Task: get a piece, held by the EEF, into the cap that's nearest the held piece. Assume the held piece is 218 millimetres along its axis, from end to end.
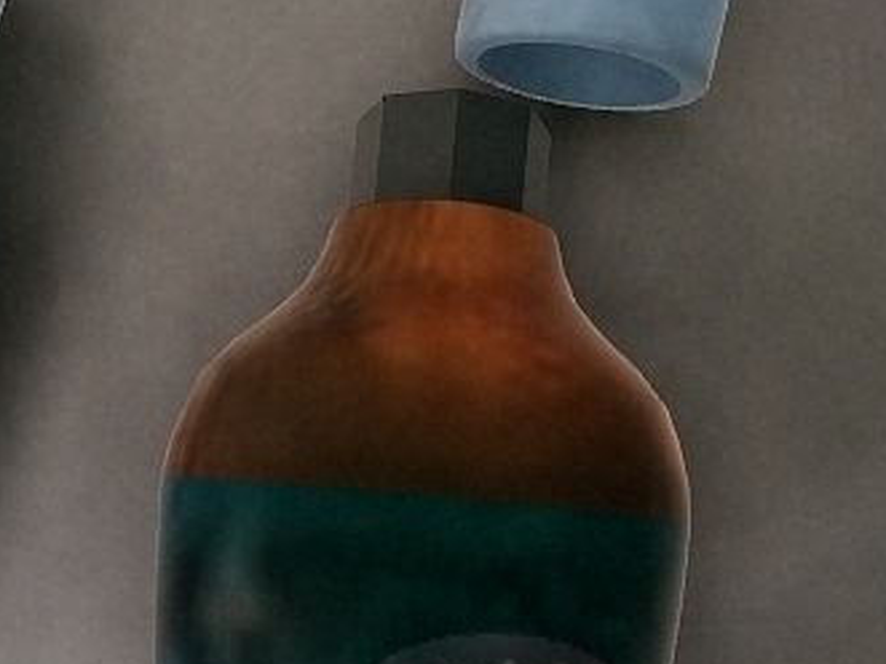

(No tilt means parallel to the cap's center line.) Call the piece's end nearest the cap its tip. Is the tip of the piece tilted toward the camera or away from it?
away

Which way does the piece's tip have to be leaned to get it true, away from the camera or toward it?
Toward

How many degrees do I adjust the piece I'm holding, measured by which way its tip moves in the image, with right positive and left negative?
6.3°

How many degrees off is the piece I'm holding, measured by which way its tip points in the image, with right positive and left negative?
-6.3°

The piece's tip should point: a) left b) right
b

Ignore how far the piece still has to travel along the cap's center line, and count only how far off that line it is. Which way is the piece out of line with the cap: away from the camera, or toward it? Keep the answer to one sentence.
It is out of line away from the camera.

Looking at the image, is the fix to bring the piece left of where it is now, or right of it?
The fix is to bring it right.
